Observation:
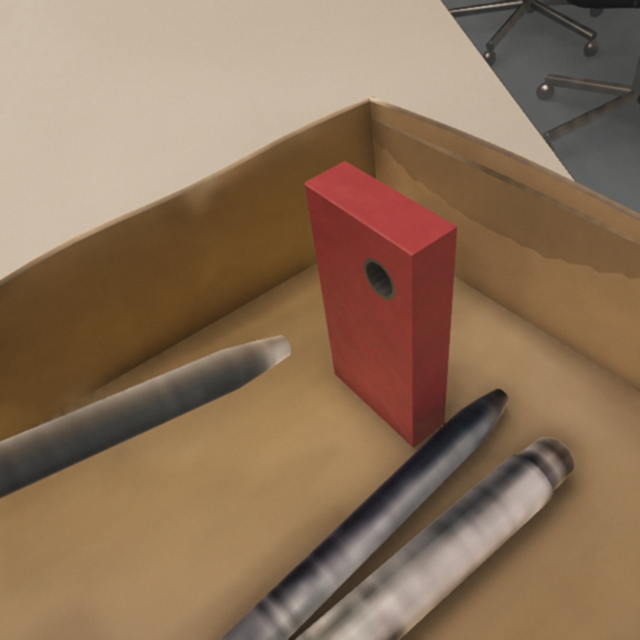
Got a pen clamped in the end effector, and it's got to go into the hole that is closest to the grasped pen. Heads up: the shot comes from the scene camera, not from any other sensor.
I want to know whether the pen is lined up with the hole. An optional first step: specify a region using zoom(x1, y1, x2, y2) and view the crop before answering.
zoom(180, 230, 460, 510)
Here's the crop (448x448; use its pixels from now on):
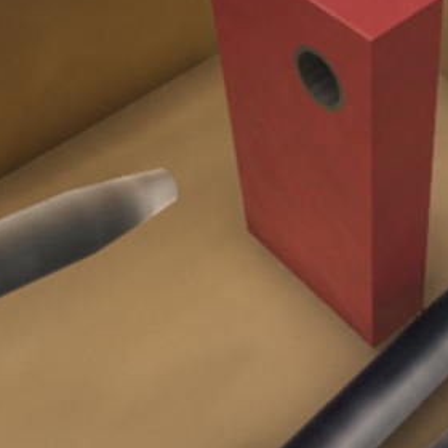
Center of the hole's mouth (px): [318, 78]
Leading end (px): [167, 184]
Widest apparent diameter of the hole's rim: 62 px
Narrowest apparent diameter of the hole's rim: 29 px
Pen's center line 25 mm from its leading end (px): [32, 243]
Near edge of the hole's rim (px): [331, 70]
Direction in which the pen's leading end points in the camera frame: [0.80, -0.34, 0.50]
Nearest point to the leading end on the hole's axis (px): [166, 176]
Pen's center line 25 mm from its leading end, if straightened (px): [39, 267]
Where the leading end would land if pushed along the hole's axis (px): [318, 87]
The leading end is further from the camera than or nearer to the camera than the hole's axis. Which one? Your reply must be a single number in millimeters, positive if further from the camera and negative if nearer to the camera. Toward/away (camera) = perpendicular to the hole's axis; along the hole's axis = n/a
2
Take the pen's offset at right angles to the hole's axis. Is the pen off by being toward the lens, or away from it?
Away from the lens, 2 mm.
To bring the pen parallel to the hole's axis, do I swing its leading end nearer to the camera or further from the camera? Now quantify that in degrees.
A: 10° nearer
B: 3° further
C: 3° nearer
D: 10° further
A
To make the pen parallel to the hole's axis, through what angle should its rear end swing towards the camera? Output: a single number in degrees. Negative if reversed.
-10
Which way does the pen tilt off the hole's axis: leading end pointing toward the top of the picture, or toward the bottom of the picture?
Down
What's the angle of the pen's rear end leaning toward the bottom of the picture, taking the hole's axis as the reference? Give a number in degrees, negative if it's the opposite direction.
-8
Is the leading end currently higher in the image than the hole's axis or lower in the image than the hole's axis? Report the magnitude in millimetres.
Lower, 1 mm
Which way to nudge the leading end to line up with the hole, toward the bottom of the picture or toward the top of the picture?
Up
